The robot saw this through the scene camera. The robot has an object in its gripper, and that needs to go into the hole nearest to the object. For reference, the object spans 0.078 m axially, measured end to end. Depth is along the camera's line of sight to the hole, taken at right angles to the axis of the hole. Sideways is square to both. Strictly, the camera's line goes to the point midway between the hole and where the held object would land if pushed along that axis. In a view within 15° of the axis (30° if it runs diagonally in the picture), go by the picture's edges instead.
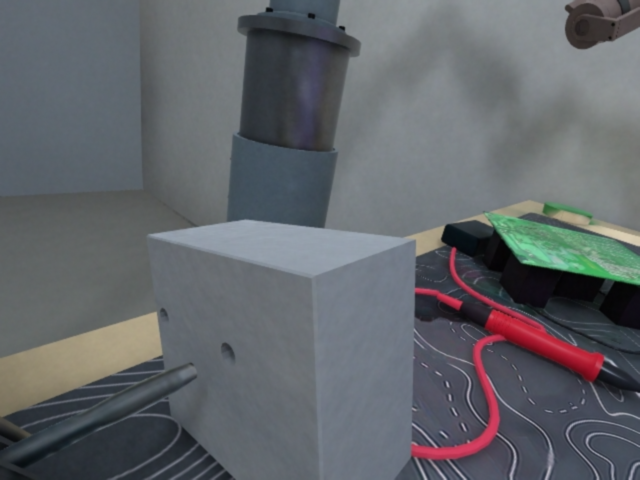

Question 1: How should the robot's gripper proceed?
Shift the object 0.0044 m nearer to the camera. Then push it straight in.
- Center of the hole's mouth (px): [228, 354]
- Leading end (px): [192, 370]
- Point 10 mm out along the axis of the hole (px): [197, 369]
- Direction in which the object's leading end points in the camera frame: [0.68, -0.19, 0.71]
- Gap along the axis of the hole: 0.0097 m
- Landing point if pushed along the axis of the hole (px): [221, 356]
